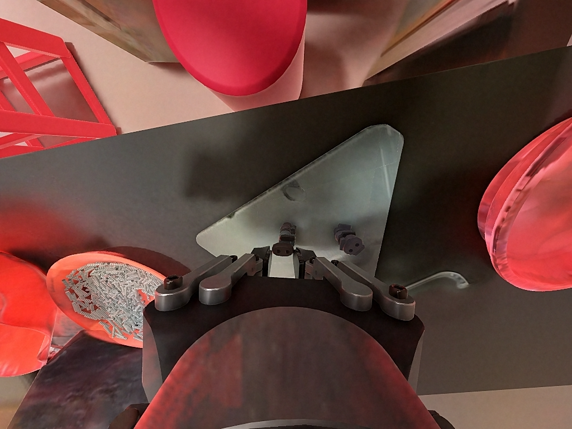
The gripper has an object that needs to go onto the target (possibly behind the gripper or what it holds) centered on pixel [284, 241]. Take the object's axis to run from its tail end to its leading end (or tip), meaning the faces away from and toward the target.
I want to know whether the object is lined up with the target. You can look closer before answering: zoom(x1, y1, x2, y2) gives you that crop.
zoom(230, 190, 330, 290)
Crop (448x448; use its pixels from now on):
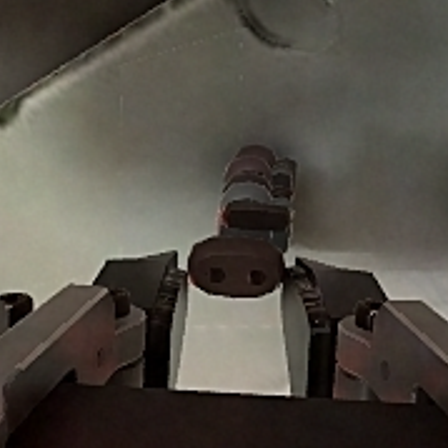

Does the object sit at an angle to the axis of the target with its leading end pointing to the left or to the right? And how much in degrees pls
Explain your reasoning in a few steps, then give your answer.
Leading end at (236, 256)
10 mm back along its center line: (236, 284)
If it were straight, that would be at (235, 283)
The difference has a component of 0.9 px to the right
At about 4.59 px/mm, that's 0.9 / 4.59 = 0.2 mm
Its tail end leans asin(0.2 / 10) = 1° that way, so its leading end points to the left
=> 1 deg left

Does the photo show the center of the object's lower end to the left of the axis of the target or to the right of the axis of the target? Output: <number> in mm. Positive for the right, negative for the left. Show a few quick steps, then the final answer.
Leading end at (236, 256), target at (245, 232)
Gap along the axis ≈ 9.6 mm
Pushed straight on, it lands at (237, 233)
Its miss has a component of 7.7 px to the left
Scale that way ≈ 4.14 px/mm
Offset = 7.7 / 4.14 = 1.9 mm
=> -1.9

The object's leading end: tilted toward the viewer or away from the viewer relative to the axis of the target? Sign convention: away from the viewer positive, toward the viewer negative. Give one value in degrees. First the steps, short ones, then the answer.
Leading end at (236, 256)
10 mm back along its center line: (236, 284)
If it were straight, that would be at (235, 283)
The difference has a component of 1.3 px away from the viewer
At about 3.77 px/mm, that's 1.3 / 3.77 = 0.3 mm
Its tail end leans asin(0.3 / 10) = 2° that way, so its leading end points toward the viewer
=> -2

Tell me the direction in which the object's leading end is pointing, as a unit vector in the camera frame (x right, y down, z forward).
[-0.01, -0.44, 0.90]

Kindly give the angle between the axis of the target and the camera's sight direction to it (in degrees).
33
